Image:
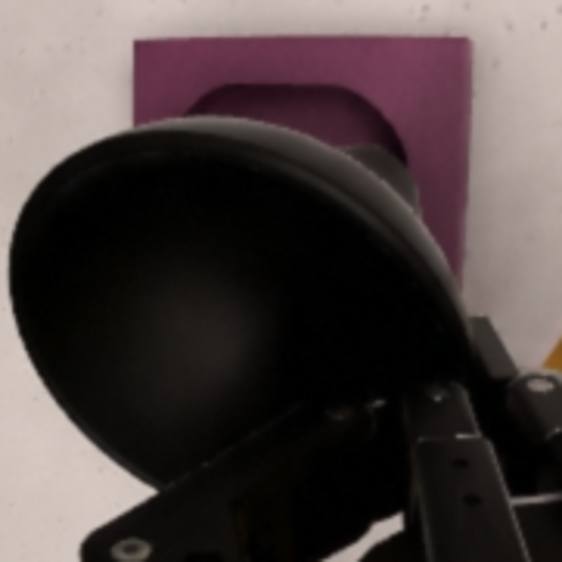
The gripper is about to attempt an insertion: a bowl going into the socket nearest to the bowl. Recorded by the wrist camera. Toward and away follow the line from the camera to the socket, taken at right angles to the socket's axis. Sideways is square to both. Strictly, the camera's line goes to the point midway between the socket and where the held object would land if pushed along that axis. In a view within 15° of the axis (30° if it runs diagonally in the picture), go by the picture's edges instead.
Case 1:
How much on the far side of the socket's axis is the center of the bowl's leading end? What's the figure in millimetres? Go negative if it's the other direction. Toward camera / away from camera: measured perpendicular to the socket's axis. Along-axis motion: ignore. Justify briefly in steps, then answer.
Leading end at (294, 244), socket at (279, 212)
Gap along the axis ≈ 12.0 mm
Pushed straight in, it lands at (307, 237)
Its miss has a component of 13.2 px towards the camera
Scale that way ≈ 2.83 px/mm
Offset = 13.2 / 2.83 = 4.7 mm
Answer: -4.7

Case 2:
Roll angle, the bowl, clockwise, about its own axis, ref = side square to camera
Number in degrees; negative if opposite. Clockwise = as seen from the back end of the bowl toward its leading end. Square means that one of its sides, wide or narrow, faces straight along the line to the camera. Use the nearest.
-27

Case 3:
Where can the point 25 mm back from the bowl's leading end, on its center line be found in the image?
(267, 289)

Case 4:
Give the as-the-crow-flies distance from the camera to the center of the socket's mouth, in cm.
22.5 cm

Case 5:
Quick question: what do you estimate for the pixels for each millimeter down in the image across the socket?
3.1

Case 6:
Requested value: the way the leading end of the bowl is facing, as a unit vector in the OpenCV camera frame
[0.25, -0.43, 0.87]

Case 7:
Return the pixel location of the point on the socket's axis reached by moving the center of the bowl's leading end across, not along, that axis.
(265, 219)

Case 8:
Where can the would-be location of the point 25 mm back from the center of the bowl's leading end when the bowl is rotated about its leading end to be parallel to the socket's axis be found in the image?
(263, 264)
